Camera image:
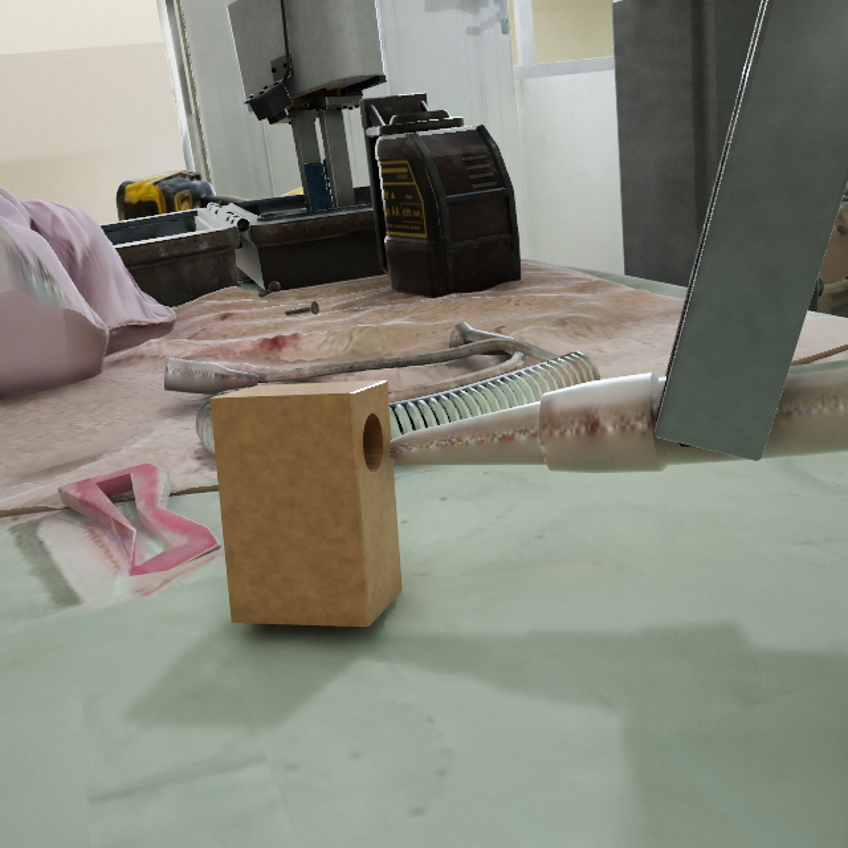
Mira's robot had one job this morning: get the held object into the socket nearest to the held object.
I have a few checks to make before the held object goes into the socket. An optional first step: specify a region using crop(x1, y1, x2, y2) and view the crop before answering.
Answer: crop(290, 310, 600, 620)
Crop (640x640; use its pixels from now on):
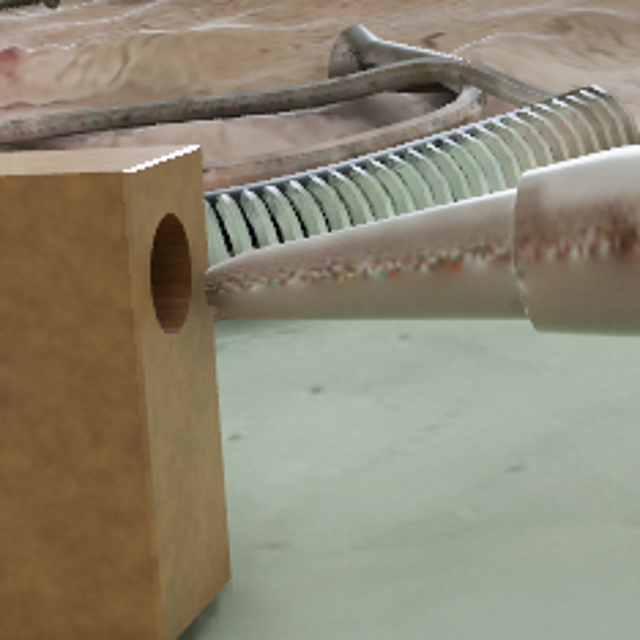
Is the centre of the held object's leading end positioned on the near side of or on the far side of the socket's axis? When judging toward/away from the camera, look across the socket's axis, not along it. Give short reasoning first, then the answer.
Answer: Leading end at (212, 290), socket at (171, 274)
Gap along the axis ≈ 1.5 mm
Pushed straight in, it lands at (199, 290)
Its miss has a component of 27.3 px to the far side
Scale that way ≈ 2.96 px/mm
Offset = 27.3 / 2.96 = 9.2 mm
=> Far side
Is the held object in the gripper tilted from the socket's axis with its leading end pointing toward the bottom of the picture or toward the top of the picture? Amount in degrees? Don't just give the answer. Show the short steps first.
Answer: Leading end at (212, 290)
30 mm back along its center line: (483, 257)
If it were straight, that would be at (488, 284)
The difference has a component of 26.9 px toward the top of the picture
At about 9.69 px/mm, that's 26.9 / 9.69 = 2.8 mm
Its rear end leans asin(2.8 / 30) = 5° that way, so its leading end points toward the bottom of the picture
=> 5° down
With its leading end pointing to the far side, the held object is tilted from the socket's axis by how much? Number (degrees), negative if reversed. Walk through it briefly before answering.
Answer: If it were straight, the held object would be seen about 73° from end-on
It's seen about 69° from end-on
Its rear end leans 73 - 69 = 4° to the near side, so its leading end points to the far side
=> 4
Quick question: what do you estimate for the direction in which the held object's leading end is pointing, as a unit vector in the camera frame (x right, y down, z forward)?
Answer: [-0.94, 0.12, 0.32]
